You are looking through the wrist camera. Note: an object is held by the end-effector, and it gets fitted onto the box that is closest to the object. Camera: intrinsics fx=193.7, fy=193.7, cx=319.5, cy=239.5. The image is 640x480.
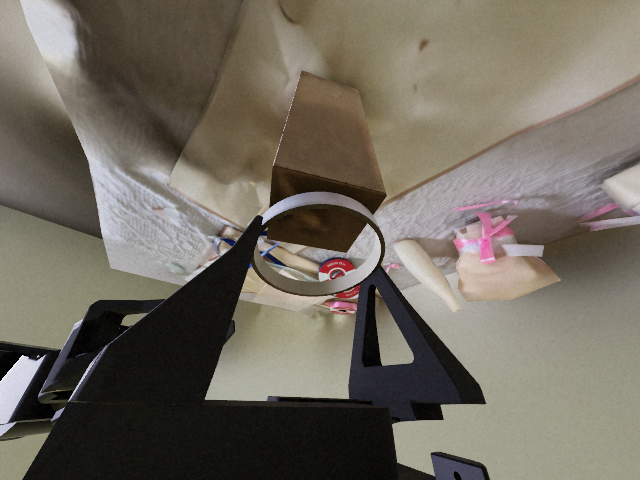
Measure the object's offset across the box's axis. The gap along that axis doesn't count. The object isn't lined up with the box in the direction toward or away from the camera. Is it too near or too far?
Too far
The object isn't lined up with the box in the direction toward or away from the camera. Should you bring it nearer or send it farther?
Nearer
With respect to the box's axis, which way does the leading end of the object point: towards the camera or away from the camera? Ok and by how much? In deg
11° away
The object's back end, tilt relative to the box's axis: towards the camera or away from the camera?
Towards
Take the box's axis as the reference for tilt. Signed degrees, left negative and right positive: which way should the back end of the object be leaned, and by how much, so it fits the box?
-5°
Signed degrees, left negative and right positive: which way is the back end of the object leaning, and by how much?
+5°
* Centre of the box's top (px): (318, 220)
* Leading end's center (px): (317, 247)
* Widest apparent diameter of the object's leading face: 126 px
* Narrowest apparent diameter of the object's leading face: 91 px
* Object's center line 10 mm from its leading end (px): (318, 259)
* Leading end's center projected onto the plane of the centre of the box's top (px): (318, 231)
